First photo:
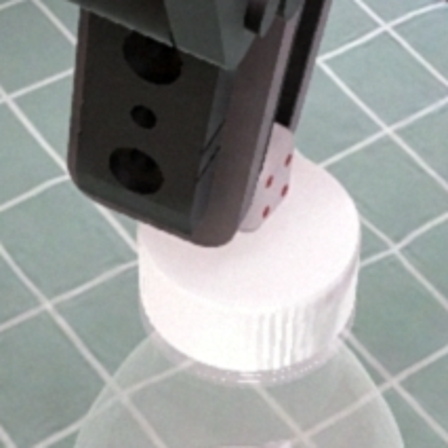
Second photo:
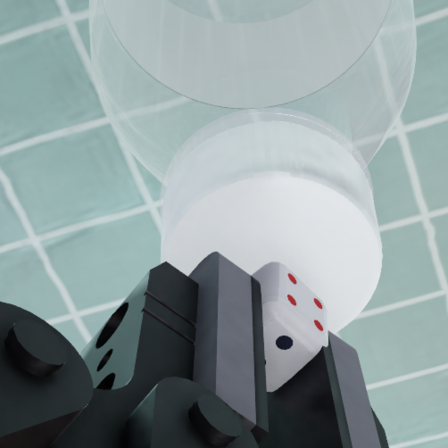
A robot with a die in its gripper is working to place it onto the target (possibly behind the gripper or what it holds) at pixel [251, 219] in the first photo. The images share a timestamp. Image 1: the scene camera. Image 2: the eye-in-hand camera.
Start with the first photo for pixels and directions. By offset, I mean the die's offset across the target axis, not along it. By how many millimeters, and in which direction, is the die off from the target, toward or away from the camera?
1 mm toward the camera

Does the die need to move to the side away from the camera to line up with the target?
Yes

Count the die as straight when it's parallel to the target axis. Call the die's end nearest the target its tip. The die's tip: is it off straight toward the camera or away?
Toward, by 5°.

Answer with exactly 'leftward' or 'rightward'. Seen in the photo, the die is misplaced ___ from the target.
leftward

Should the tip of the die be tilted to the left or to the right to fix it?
The tip should be tilted to the right.

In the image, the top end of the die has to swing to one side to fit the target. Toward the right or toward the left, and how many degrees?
Toward the left, 3°

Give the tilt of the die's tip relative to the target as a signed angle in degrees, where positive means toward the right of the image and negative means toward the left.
-3°
